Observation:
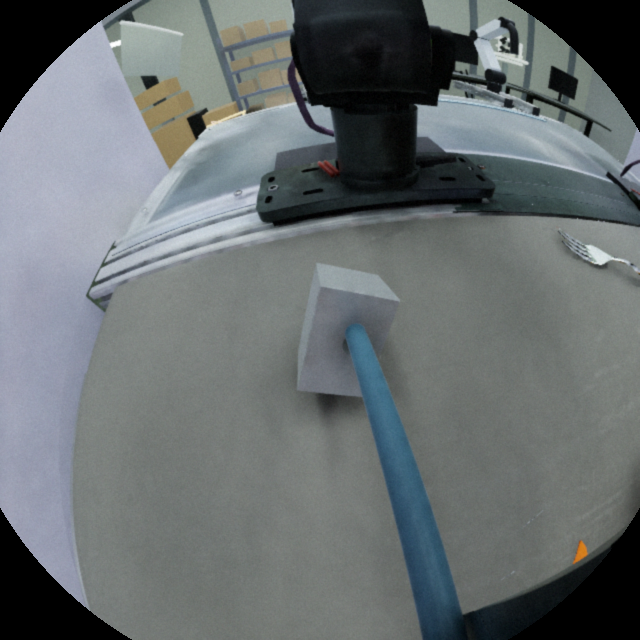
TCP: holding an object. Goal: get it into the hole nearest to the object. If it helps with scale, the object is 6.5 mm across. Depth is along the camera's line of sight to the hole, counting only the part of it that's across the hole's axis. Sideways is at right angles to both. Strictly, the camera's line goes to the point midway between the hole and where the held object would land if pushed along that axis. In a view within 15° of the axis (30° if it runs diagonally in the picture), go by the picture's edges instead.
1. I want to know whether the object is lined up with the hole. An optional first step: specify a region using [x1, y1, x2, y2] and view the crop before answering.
[280, 270, 410, 400]
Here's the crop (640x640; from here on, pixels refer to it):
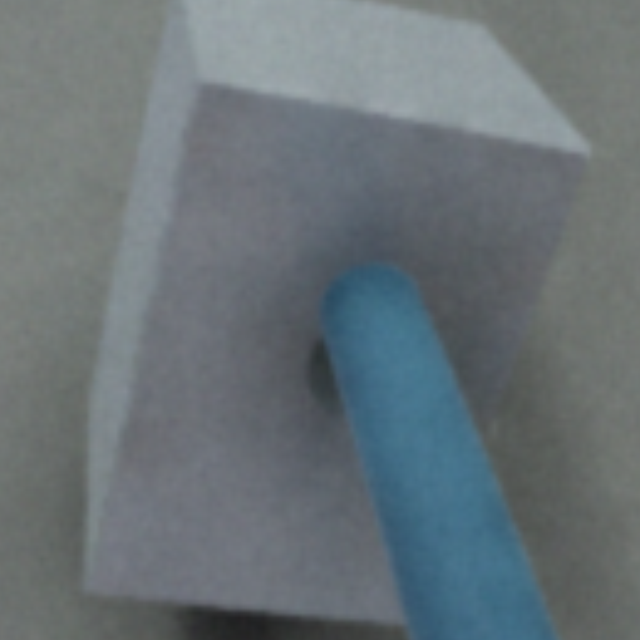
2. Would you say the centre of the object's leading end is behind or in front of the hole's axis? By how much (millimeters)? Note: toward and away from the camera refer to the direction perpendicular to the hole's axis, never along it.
in front, 5 mm
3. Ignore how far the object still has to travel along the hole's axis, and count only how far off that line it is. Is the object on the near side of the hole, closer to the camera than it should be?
Yes
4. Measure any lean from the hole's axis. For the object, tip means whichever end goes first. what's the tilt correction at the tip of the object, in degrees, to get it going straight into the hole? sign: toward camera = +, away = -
-3°
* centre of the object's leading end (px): (366, 299)
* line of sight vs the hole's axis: 34°
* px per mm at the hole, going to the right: 15.0
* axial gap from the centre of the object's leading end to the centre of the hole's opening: 0 mm
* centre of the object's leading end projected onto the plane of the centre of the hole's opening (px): (365, 296)
